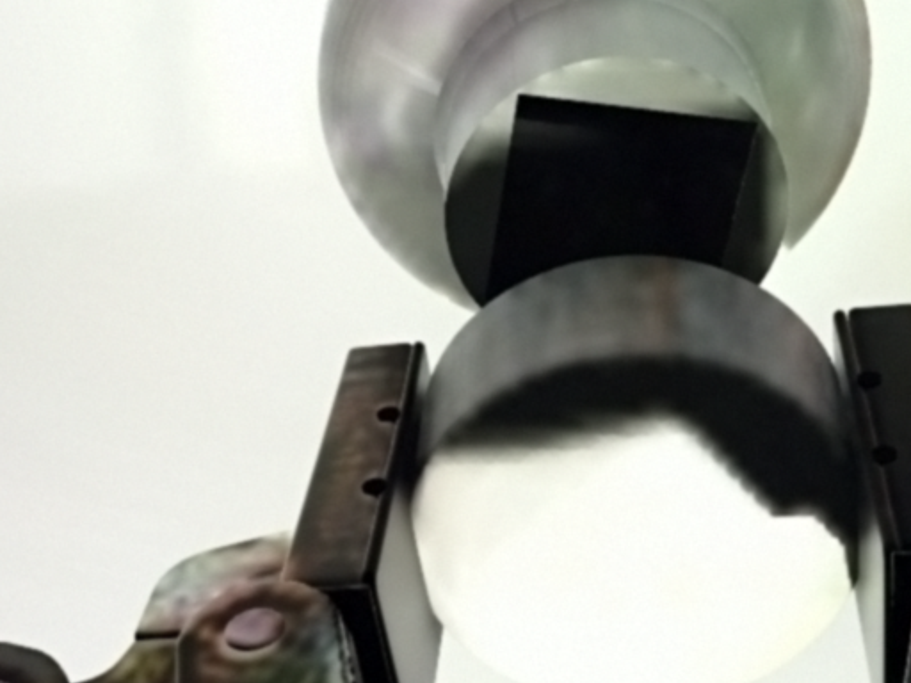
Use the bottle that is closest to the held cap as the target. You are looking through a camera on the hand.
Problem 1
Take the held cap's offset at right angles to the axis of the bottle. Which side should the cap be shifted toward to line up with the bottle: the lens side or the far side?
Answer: the lens side
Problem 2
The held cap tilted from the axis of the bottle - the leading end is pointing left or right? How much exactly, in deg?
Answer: Right, 4°
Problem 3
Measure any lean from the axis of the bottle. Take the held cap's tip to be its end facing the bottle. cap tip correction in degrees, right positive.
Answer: -4
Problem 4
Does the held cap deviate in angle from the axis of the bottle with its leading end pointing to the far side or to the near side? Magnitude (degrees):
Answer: Far side, 1°
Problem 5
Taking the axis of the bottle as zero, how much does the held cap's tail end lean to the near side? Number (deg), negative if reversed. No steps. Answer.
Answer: 1
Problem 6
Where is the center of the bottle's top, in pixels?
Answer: (617, 218)
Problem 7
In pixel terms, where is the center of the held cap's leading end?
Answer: (632, 439)
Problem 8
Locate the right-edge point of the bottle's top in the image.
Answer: (790, 187)
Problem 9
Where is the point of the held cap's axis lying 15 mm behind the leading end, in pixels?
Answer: (636, 544)
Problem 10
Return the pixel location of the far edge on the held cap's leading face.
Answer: (659, 596)
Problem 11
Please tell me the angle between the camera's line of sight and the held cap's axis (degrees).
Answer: 37°
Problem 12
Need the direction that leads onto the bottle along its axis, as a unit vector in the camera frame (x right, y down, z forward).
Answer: [-0.04, -0.61, 0.79]
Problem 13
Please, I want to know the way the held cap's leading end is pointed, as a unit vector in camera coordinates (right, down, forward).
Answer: [0.03, -0.60, 0.80]
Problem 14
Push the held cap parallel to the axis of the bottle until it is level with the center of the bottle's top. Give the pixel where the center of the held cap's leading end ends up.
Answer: (624, 388)
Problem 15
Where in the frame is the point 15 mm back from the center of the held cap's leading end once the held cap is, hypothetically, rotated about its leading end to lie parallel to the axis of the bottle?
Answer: (649, 546)
